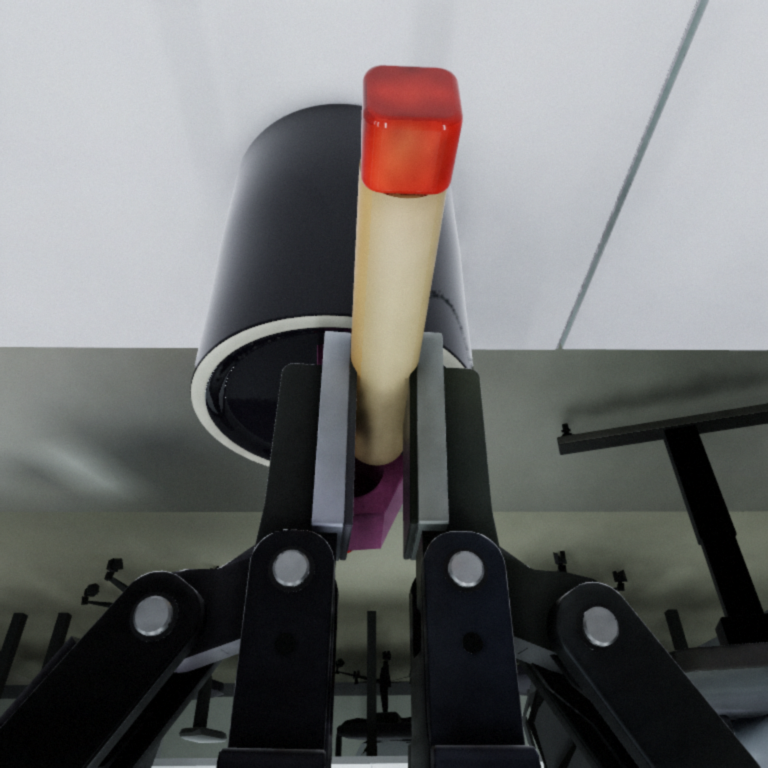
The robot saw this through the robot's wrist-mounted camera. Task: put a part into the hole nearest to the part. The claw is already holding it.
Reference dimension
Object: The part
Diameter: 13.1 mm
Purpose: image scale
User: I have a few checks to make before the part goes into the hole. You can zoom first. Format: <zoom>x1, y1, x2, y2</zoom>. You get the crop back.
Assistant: <zoom>260, 300, 560, 600</zoom>
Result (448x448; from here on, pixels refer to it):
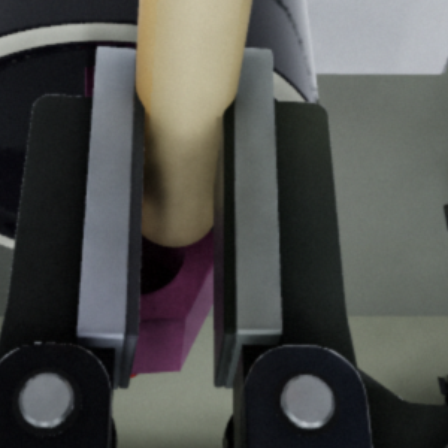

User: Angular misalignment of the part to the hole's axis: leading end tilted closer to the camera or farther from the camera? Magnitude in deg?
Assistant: Farther, 5°

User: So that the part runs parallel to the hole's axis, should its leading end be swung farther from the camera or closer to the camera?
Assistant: Closer

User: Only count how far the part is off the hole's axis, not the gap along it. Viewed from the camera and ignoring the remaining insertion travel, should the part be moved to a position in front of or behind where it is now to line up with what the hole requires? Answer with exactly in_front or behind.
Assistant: in_front

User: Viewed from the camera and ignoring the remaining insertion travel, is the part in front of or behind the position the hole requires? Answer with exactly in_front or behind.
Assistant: behind

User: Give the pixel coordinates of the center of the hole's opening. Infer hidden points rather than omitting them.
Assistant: (134, 248)

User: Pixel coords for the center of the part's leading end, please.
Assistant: (173, 206)

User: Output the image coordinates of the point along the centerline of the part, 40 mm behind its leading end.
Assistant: (189, 51)

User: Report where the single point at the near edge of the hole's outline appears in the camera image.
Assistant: (132, 295)

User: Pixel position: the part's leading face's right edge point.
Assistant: (216, 208)

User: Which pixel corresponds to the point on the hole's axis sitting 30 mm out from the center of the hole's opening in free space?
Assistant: (135, 128)

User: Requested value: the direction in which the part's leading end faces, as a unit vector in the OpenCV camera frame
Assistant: [-0.06, 0.52, 0.86]

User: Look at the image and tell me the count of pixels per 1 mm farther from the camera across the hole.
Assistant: 6.0

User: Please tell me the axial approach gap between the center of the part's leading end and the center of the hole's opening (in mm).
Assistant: 1.0 mm

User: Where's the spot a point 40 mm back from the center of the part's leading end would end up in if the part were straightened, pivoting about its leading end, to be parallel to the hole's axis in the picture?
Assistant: (186, 25)

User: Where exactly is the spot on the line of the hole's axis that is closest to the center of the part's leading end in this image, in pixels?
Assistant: (134, 245)
